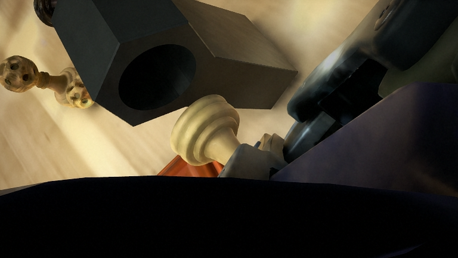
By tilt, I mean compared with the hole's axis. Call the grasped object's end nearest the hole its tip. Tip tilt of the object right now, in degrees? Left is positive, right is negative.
+11°
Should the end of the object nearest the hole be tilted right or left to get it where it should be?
right
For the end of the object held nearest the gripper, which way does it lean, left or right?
right
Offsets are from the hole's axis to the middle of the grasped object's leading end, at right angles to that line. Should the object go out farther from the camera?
No
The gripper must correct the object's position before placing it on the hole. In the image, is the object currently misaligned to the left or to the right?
To the right
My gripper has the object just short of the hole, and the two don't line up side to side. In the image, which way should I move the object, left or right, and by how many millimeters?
Left, 2.8 mm
